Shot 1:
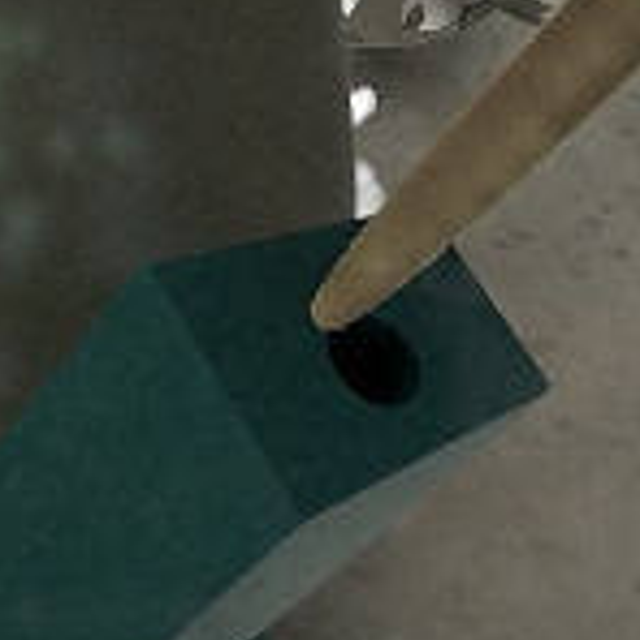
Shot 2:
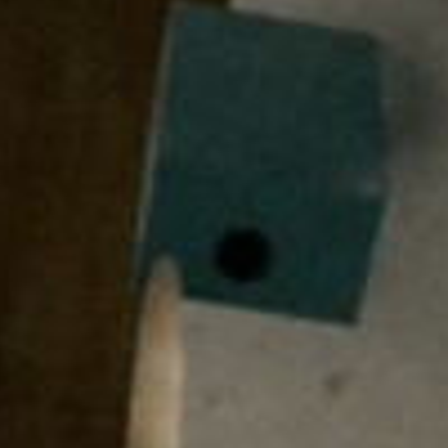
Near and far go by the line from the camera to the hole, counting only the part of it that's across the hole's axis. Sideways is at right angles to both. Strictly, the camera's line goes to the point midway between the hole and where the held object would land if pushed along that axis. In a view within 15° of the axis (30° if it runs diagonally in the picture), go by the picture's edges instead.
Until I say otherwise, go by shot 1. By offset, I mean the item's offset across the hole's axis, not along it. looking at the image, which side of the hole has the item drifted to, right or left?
left
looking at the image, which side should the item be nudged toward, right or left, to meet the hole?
right
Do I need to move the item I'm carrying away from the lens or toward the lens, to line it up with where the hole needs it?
I need to move it away from the lens.
